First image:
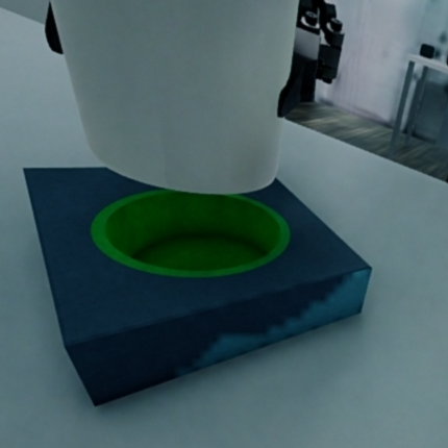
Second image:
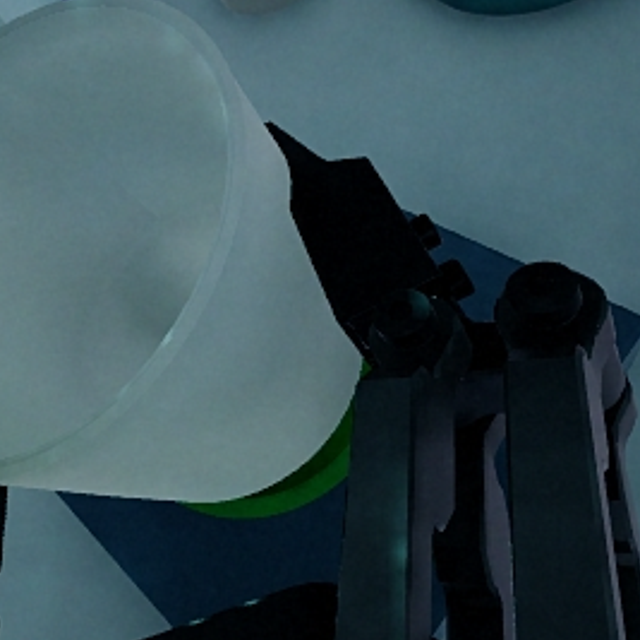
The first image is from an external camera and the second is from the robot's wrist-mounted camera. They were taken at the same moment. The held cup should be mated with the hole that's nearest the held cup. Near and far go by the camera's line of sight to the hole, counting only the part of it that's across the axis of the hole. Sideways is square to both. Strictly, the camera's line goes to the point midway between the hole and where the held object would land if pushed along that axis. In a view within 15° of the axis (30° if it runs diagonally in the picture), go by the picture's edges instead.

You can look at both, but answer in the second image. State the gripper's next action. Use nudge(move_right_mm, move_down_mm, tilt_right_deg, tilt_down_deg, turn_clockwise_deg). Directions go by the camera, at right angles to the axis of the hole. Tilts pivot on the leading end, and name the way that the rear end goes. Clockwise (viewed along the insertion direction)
nudge(-4.4, -6.1, 2, -2, 0)

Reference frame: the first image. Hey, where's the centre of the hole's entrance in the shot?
(201, 225)

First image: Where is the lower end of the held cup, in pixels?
(193, 161)

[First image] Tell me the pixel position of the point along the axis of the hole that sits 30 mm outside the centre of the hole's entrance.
(195, 169)

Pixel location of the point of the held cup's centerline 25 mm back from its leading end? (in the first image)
(191, 104)

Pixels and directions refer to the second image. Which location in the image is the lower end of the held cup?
(212, 340)

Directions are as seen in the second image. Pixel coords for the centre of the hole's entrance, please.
(238, 356)

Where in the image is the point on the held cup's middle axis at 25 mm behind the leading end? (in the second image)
(163, 310)

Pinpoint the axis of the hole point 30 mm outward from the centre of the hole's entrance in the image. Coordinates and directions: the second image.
(197, 322)

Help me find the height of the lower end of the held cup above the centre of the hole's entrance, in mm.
31.2

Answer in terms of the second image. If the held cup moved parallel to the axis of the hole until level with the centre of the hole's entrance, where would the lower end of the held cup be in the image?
(254, 374)

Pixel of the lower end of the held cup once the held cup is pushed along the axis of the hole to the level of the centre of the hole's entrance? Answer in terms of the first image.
(200, 218)
